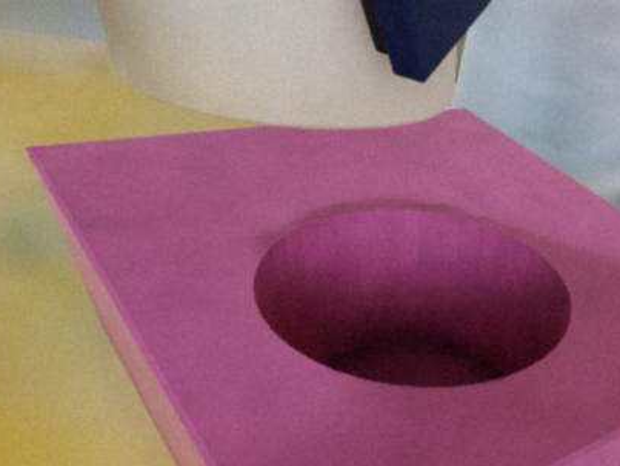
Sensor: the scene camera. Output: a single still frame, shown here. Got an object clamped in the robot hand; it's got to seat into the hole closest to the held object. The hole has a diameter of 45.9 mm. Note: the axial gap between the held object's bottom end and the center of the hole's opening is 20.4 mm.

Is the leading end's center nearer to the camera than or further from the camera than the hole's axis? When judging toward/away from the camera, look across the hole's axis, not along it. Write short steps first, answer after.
Leading end at [298, 81], hole at [420, 283]
Gap along the axis ≈ 20.4 mm
Pushed straight in, it lands at [312, 223]
Its miss has a component of 55.5 px further from the camera
Scale that way ≈ 3.4 px/mm
Offset = 55.5 / 3.4 = 16.3 mm
Answer: Further
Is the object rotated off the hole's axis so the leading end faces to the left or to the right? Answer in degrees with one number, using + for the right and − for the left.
0
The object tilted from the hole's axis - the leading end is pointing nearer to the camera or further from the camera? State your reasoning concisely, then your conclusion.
If it were straight, the object would be seen about 73° from end-on
It's seen about 77° from end-on
Its rear end leans 77 - 73 = 4° further from the camera, so its leading end points nearer to the camera
Answer: Nearer
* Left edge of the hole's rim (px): [253, 277]
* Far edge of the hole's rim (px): [410, 209]
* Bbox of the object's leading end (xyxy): [116, 43, 454, 131]
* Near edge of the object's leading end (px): [285, 129]
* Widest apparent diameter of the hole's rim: 319 px
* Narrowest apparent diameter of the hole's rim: 176 px
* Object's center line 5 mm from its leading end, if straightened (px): [293, 38]
